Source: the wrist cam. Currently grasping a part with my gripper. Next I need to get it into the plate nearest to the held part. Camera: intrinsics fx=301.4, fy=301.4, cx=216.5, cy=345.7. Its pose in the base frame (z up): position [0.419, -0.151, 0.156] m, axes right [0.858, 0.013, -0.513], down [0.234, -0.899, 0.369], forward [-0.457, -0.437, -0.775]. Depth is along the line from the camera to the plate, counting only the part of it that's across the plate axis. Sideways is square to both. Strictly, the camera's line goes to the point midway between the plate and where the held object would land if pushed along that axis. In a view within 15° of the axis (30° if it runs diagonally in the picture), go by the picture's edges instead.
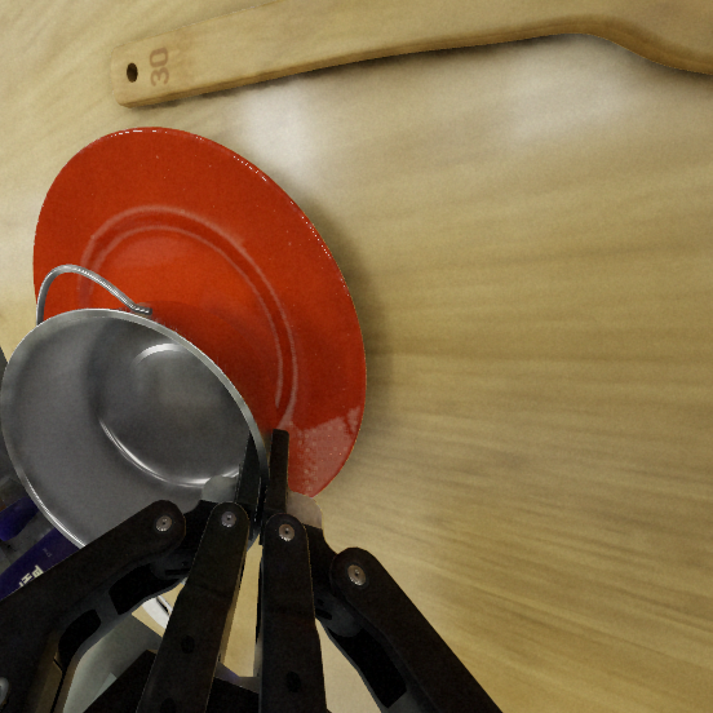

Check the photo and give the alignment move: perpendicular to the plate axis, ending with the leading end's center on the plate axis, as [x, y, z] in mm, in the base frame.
[-36.2, 4.7, 0.0]
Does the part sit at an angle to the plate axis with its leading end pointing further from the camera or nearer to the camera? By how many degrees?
Further, 16°
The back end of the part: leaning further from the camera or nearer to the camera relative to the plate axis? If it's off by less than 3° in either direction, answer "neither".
Nearer
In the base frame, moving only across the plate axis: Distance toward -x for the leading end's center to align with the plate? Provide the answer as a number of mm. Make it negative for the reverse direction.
36
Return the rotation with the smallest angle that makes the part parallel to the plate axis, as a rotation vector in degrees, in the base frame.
[10, -13, 0]
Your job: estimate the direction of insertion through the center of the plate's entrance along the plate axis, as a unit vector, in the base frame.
[0.00, 0.00, -1.00]
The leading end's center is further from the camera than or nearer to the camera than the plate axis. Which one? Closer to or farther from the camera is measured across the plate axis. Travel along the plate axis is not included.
Nearer
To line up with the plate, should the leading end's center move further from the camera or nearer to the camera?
Further
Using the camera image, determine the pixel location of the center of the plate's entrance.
(153, 360)
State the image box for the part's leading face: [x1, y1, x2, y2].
[96, 306, 270, 481]
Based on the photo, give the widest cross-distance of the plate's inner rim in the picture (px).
404 px
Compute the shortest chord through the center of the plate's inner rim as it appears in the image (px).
282 px
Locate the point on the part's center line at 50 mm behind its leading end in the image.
(124, 451)
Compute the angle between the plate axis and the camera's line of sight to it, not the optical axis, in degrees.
51°
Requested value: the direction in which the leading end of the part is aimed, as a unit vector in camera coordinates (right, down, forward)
[0.29, -0.26, 0.92]
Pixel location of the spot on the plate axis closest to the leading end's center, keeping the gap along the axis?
(128, 375)
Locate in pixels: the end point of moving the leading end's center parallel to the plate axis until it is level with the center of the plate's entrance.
(198, 381)
